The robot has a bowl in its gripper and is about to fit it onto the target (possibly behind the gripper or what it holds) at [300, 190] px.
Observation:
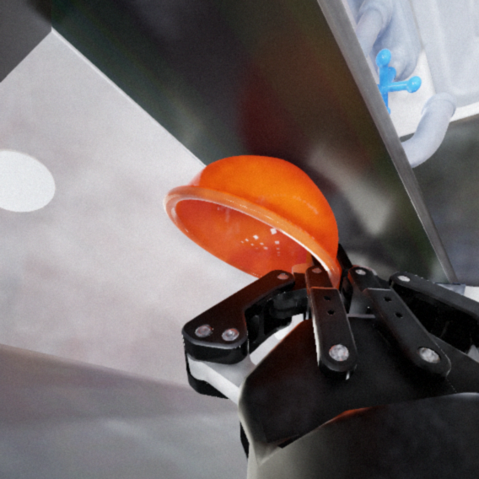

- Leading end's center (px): (282, 185)
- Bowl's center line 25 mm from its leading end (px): (267, 216)
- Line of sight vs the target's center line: 57 degrees
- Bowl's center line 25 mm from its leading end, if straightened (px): (267, 216)
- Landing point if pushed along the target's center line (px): (284, 181)
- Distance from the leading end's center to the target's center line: 12.6 mm
